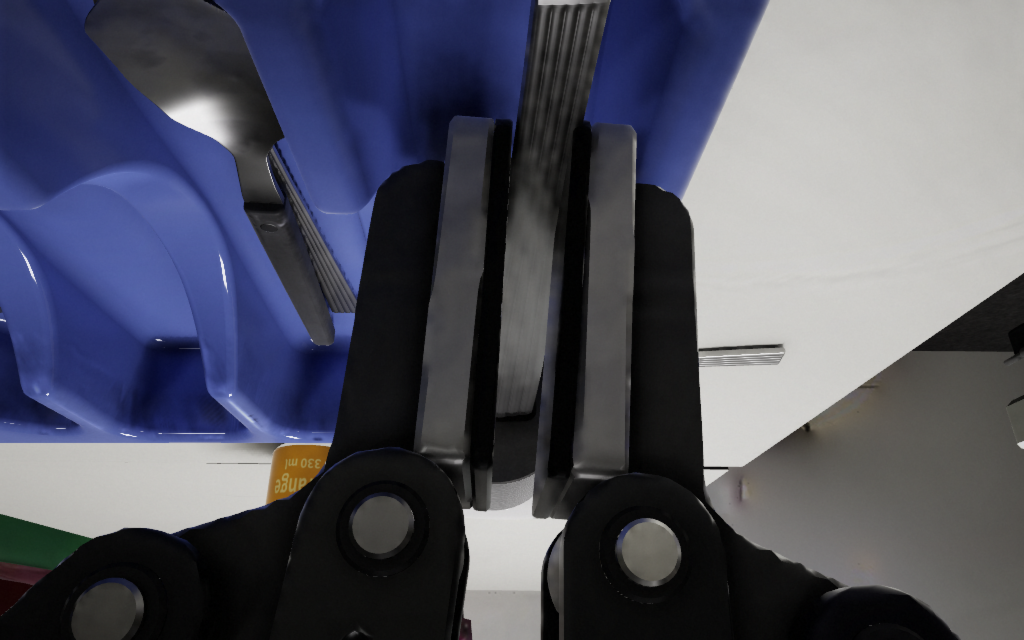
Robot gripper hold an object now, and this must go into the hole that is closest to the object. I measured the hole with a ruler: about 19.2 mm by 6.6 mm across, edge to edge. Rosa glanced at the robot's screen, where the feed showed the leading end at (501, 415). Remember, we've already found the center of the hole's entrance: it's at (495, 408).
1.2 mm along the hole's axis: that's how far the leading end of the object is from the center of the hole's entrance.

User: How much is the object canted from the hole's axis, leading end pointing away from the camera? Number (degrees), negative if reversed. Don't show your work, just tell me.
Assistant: -1

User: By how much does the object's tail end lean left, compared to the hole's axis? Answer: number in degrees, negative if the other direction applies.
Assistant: -1

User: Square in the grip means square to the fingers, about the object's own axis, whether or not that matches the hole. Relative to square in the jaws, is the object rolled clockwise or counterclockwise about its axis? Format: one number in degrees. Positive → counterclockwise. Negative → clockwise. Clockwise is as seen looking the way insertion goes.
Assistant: 11

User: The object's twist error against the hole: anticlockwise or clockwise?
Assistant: The twist error is anticlockwise.

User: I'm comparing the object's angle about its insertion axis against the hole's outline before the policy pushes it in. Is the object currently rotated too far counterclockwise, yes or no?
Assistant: Yes.

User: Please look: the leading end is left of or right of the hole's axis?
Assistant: right

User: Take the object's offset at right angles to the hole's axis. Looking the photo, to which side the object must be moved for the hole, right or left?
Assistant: Left

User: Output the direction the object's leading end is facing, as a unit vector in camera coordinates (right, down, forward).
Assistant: [-0.06, 0.44, 0.90]

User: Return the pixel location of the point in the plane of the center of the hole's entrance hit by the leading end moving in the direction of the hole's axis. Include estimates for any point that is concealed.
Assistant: (501, 416)

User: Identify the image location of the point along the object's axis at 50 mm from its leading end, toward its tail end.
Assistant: (515, 321)

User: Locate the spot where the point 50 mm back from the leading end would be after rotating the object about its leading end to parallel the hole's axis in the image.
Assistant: (508, 325)

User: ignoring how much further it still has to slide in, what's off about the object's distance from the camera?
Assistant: it's too close
